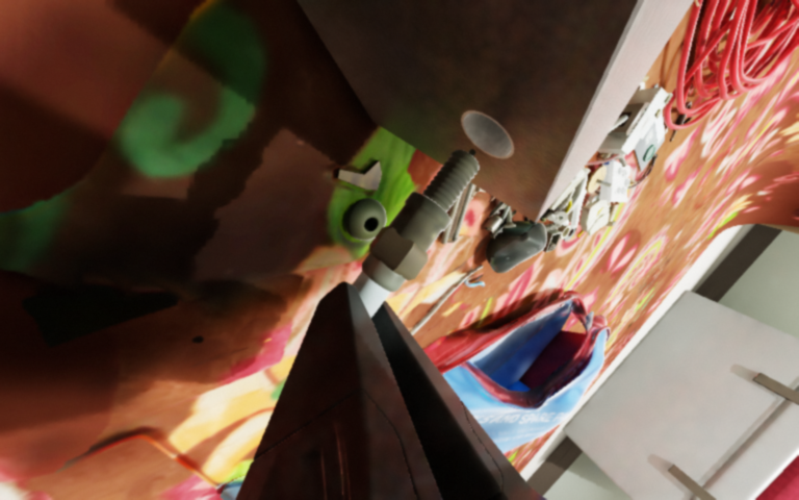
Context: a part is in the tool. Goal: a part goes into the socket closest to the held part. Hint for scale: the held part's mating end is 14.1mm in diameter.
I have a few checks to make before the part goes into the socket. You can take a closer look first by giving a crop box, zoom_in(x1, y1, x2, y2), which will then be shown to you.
zoom_in(300, 40, 570, 310)
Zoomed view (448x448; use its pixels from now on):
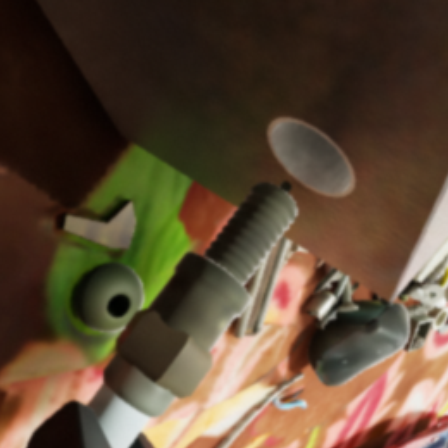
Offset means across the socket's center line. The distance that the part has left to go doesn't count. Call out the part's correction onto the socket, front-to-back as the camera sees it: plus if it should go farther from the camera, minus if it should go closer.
-5.5 mm
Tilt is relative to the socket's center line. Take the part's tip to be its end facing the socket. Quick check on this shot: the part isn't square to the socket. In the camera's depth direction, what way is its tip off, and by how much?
Away from the camera, 3°
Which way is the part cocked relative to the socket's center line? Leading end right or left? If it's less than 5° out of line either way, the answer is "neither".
neither
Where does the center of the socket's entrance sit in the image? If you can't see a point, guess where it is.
[309, 159]
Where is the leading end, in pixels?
[287, 184]
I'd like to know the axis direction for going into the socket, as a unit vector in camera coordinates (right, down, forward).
[0.64, -0.77, -0.04]
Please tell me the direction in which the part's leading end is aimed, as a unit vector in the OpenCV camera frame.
[0.59, -0.81, 0.01]
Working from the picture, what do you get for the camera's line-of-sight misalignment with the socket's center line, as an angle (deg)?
64
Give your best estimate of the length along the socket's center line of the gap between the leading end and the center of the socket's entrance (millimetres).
2.8
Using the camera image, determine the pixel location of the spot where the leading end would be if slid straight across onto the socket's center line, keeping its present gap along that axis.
[297, 173]
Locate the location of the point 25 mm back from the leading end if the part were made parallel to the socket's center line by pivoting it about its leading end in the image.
[196, 295]
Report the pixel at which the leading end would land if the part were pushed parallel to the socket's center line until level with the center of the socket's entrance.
[298, 171]
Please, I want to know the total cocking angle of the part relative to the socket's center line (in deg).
4
